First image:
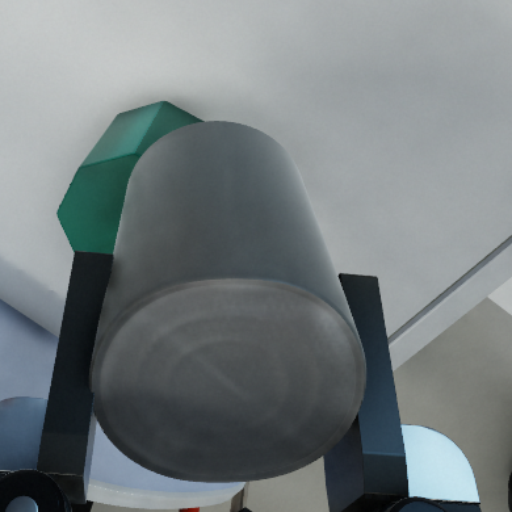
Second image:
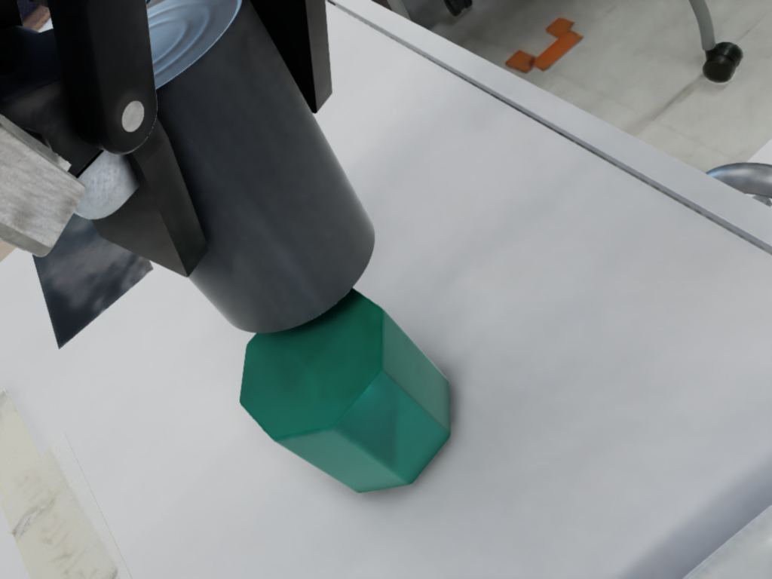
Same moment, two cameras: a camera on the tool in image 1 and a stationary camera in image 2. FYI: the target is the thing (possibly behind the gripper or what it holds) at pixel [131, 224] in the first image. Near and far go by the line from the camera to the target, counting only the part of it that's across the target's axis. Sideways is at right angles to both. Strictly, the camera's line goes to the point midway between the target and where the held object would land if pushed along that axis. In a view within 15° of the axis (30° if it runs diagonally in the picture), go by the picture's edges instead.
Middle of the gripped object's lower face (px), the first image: (215, 202)
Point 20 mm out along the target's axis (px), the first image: (111, 267)
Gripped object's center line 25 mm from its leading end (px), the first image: (218, 260)
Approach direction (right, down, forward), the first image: [0.15, -0.42, 0.90]
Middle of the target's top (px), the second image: (308, 356)
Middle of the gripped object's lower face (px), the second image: (296, 265)
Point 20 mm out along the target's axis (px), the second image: (258, 314)
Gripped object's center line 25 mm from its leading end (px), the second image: (243, 191)
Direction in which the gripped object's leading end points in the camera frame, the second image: [0.38, 0.63, 0.68]
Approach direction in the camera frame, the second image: [0.44, 0.51, 0.74]
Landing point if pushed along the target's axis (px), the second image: (305, 273)
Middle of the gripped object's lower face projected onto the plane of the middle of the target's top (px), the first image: (217, 194)

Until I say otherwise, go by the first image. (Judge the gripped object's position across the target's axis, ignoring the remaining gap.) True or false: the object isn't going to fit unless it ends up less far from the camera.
False

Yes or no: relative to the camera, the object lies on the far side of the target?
No
